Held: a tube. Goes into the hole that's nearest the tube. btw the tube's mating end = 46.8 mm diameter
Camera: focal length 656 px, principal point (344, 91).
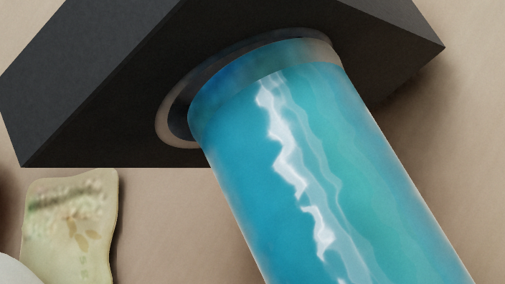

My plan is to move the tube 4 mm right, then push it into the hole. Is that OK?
Not yet. That move goes the wrong way. Move the tube 4 mm left. Then guide it straight in.
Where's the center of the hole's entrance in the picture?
(248, 92)
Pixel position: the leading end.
(262, 87)
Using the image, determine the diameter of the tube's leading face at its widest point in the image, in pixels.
163
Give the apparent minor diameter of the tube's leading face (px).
75
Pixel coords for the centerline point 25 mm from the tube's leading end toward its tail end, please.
(301, 159)
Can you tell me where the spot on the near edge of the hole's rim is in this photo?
(226, 55)
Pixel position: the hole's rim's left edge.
(172, 133)
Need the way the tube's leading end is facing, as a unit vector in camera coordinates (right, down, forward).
[-0.48, -0.78, 0.40]
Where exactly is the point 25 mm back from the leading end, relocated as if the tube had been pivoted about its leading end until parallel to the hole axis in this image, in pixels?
(302, 159)
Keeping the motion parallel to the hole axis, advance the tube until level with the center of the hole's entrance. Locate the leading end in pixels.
(260, 85)
